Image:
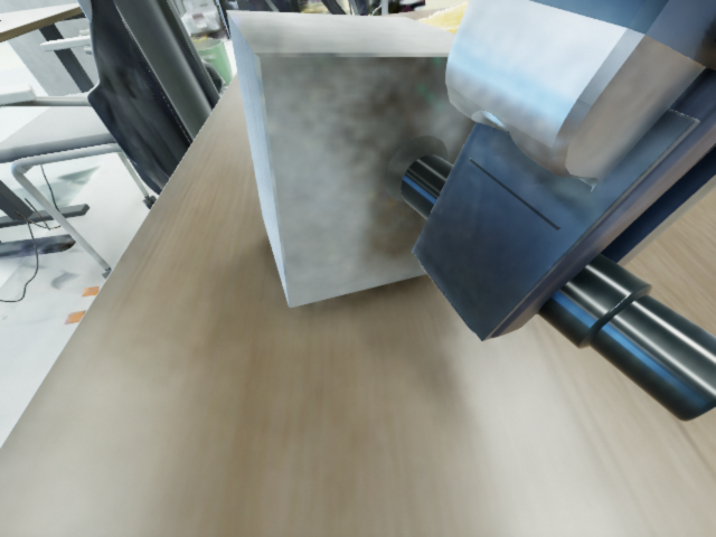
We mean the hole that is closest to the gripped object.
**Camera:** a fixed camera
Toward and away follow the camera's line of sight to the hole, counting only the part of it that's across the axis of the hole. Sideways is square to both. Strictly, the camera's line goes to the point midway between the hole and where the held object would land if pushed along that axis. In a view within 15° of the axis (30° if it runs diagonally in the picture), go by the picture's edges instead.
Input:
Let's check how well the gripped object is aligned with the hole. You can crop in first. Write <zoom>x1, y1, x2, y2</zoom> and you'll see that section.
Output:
<zoom>340, 80, 490, 230</zoom>
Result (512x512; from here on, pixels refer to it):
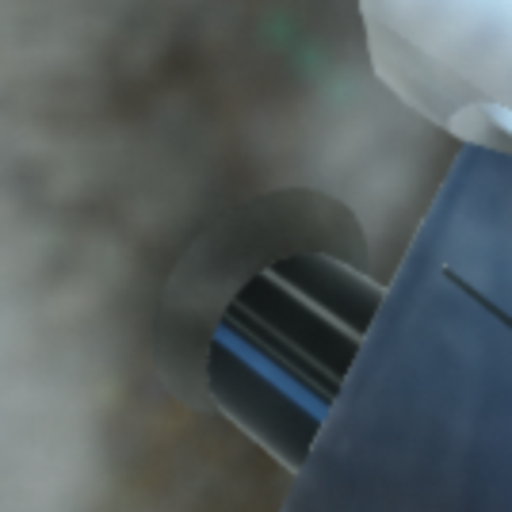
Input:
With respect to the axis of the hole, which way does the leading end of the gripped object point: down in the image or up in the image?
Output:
down
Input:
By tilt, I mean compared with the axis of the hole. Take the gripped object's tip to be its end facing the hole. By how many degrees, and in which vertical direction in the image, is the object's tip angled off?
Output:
6° down
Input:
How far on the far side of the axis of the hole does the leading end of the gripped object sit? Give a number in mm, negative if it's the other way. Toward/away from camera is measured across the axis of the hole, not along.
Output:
0
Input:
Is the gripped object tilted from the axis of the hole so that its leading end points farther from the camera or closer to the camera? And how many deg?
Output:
2 degrees closer
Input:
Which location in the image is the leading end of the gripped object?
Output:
[280, 340]
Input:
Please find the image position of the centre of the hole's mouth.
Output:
[262, 310]
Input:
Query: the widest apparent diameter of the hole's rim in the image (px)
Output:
257
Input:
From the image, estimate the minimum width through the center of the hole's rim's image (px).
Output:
180
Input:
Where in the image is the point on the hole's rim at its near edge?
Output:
[193, 241]
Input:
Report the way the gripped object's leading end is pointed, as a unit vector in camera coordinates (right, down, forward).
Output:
[-0.45, -0.61, 0.66]
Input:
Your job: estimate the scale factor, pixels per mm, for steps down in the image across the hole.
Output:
15.5
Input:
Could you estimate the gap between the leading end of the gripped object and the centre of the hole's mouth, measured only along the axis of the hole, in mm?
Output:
3
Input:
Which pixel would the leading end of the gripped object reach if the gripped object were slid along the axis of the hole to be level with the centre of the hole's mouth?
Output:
[255, 315]
